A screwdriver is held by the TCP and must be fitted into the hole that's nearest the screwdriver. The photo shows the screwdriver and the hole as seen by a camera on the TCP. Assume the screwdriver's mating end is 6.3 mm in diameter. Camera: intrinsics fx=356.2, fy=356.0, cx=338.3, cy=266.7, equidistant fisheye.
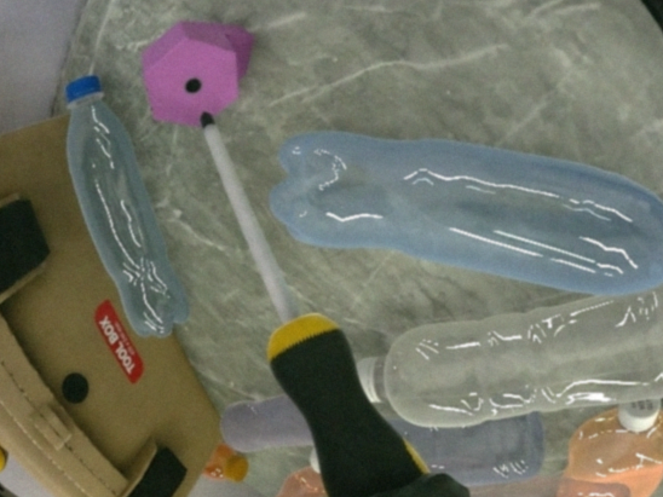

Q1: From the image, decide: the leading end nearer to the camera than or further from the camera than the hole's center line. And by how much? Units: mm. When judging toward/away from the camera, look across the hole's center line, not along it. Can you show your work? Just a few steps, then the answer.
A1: Leading end at [204, 113], hole at [193, 85]
Gap along the axis ≈ 23.8 mm
Pushed straight in, it lands at [195, 88]
Its miss has a component of 3.5 px further from the camera
Scale that way ≈ 1.79 px/mm
Offset = 3.5 / 1.79 = 2.0 mm
Answer: further, 2.0 mm

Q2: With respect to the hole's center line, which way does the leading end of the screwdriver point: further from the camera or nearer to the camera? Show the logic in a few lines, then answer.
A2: Leading end at [204, 113]
50 mm back along its center line: [238, 198]
If it were straight, that would be at [233, 189]
The difference has a component of 9.6 px further from the camera
At about 2.08 px/mm, that's 9.6 / 2.08 = 4.6 mm
Its back end leans asin(4.6 / 50) = 5° that way, so its leading end points nearer to the camera
Answer: nearer

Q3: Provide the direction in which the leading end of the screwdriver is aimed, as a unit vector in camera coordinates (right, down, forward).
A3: [-0.45, -0.82, 0.35]

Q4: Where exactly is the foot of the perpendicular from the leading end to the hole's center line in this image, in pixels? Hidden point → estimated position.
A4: [201, 109]
